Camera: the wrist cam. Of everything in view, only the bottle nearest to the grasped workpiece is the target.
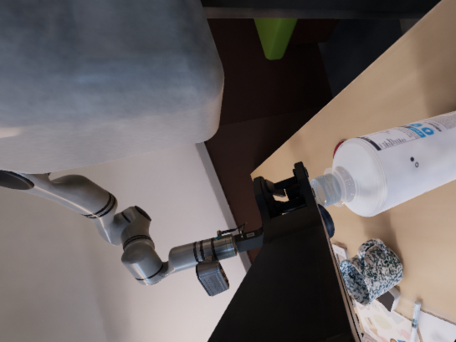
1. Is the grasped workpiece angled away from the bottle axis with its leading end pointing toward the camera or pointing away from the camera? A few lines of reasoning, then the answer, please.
If it were straight, the grasped workpiece would be seen about 66° from end-on
It's seen about 58° from end-on
Its back end leans 66 - 58 = 8° toward the camera, so its leading end points away from the camera
=> away
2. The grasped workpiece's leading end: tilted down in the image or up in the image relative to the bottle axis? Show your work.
Leading end at [321, 220]
10 mm back along its center line: [311, 226]
If it were straight, that would be at [310, 225]
The difference has a component of 1.1 px down in the image
At about 1.31 px/mm, that's 1.1 / 1.31 = 0.8 mm
Its back end leans asin(0.8 / 10) = 5° that way, so its leading end points up in the image
=> up
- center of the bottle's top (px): [317, 193]
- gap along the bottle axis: 4.4 mm
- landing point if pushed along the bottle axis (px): [325, 218]
